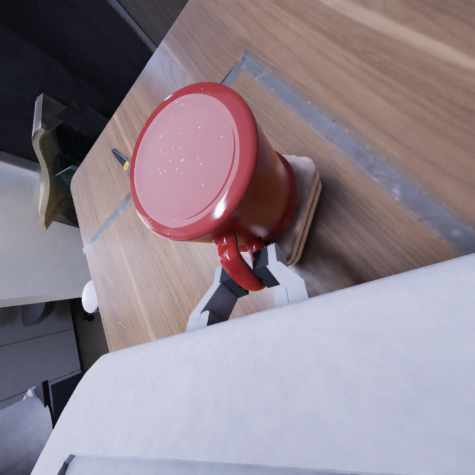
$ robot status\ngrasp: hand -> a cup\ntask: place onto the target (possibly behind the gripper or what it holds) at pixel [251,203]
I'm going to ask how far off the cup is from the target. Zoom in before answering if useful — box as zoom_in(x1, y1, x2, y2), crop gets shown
zoom_in(140, 120, 370, 350)
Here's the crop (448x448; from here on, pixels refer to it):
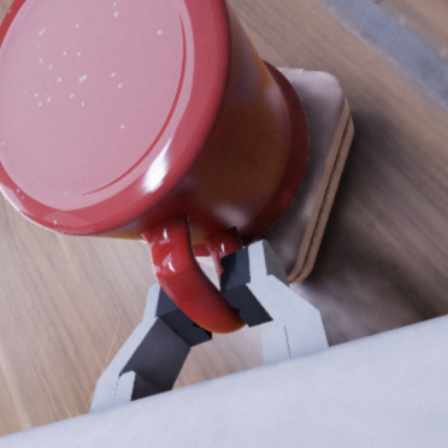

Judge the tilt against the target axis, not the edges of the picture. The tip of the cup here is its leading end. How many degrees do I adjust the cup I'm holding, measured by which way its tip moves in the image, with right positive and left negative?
3°

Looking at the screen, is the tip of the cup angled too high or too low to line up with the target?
Too high

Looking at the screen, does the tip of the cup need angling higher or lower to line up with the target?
Lower

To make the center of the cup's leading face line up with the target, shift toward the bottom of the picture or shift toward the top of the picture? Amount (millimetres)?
0.1 mm up

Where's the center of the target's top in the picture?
[216, 162]

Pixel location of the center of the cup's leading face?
[202, 153]

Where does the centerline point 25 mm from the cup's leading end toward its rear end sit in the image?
[176, 137]

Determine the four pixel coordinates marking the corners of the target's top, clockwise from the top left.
[169, 70], [336, 81], [276, 278], [123, 226]

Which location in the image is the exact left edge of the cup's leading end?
[117, 167]

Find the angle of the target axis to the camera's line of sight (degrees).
30

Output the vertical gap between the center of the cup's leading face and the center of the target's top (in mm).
15.3

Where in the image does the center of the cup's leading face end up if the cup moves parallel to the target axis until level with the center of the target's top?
[216, 162]

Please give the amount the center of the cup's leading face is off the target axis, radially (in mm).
0.3
